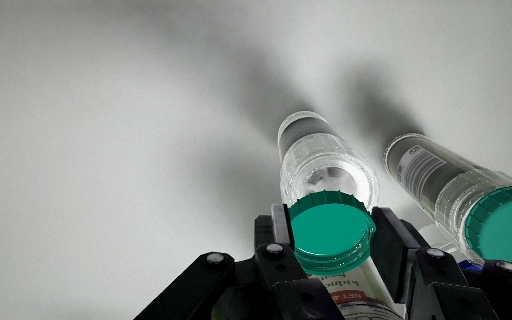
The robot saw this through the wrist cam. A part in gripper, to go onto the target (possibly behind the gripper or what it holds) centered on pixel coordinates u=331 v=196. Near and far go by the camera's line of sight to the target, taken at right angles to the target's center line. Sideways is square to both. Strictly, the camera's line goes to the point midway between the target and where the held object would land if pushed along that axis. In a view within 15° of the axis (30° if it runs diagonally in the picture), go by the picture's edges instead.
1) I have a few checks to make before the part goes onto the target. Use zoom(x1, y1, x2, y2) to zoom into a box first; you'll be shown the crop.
zoom(240, 130, 430, 320)
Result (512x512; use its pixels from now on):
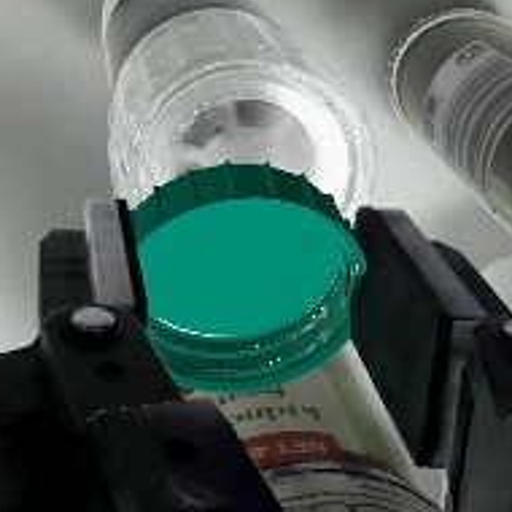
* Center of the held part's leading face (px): (229, 252)
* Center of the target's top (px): (247, 177)
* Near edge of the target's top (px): (208, 82)
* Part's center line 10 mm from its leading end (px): (238, 294)
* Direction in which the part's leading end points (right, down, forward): [0.02, -0.52, 0.86]
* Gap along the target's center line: 13.0 mm
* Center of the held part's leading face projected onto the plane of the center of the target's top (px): (218, 220)
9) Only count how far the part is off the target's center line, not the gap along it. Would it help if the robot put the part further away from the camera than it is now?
No
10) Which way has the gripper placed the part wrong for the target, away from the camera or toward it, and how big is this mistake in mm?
Away from the camera, 5.7 mm.
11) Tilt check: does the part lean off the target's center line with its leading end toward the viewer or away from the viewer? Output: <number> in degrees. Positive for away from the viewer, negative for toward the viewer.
-13.9
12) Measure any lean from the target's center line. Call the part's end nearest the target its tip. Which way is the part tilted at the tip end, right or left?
Right
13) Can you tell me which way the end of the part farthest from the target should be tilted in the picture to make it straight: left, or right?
Right
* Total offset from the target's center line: 9.4 mm
